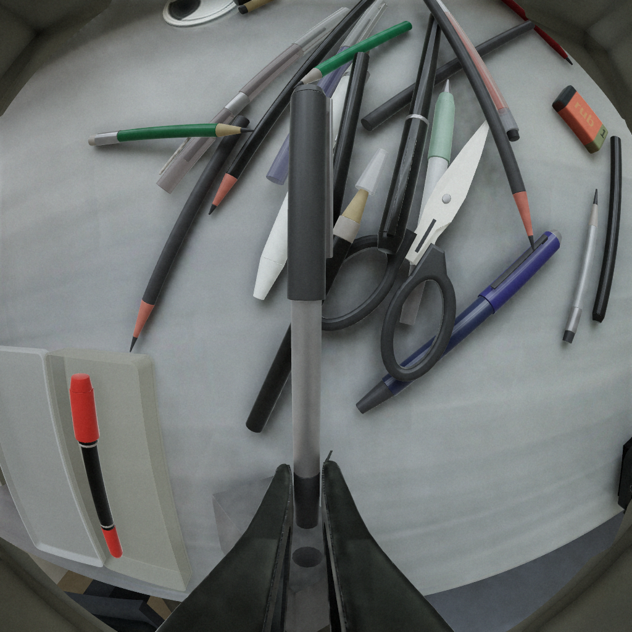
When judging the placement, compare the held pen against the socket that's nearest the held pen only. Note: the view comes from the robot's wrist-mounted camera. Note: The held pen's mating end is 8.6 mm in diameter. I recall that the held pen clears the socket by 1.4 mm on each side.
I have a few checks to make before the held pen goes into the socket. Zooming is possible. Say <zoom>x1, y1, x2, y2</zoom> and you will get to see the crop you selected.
<zoom>220, 420, 390, 590</zoom>
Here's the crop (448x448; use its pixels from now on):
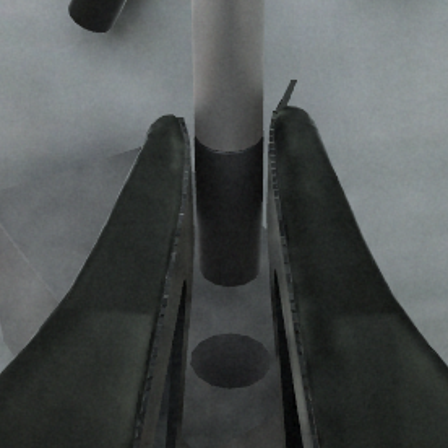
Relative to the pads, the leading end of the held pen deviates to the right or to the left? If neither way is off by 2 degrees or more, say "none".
none
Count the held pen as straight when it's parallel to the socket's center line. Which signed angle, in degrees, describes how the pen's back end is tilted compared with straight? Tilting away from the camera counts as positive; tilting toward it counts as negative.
-3°
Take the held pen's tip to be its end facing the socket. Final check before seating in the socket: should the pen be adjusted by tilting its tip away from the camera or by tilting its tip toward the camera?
It should be adjusted by tilting its tip 3° toward the camera.
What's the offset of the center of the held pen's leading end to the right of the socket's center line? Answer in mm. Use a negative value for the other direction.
-0.2
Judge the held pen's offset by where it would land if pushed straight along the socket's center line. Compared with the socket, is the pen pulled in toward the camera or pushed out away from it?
Pushed out
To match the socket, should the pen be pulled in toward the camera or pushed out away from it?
Pulled in
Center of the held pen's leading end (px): (230, 266)
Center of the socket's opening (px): (230, 360)
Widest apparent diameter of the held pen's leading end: 63 px
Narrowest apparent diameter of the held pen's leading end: 42 px
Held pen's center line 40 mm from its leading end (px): (228, 17)
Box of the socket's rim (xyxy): [190, 333, 270, 388]
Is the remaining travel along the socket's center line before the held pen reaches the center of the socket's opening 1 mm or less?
No
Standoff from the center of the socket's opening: 15.8 mm
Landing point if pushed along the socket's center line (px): (229, 341)
